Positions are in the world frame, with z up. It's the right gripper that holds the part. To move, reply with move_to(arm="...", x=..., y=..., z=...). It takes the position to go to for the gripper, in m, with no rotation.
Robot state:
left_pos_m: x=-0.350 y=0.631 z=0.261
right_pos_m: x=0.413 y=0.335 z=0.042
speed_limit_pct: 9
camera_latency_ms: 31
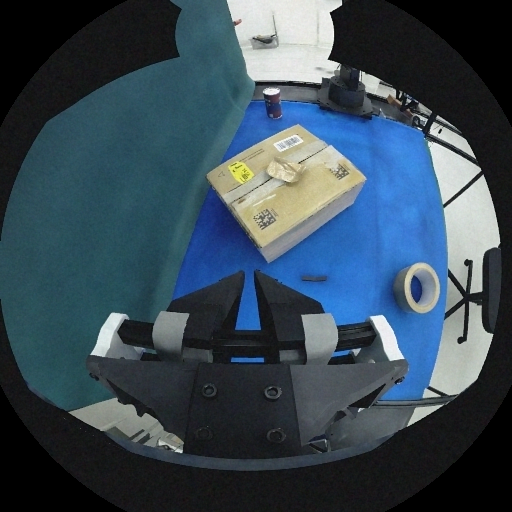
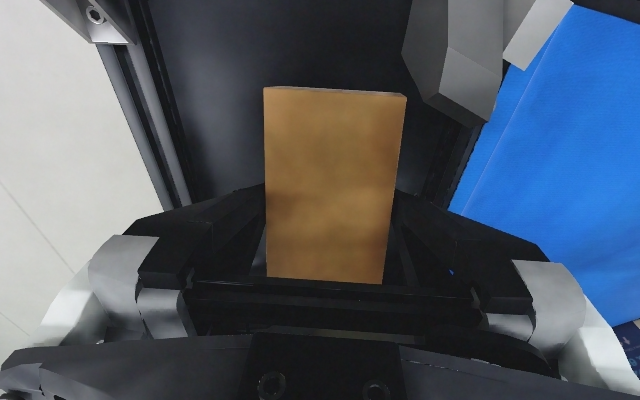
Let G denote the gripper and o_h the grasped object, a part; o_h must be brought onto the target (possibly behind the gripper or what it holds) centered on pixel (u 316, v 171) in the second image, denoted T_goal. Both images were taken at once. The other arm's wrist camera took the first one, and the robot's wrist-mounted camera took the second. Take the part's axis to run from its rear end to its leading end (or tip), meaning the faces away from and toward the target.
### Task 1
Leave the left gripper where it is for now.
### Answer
move_to(arm="left", x=-0.350, y=0.631, z=0.261)

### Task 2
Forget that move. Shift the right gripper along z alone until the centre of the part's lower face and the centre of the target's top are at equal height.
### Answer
move_to(arm="right", x=0.413, y=0.335, z=0.008)
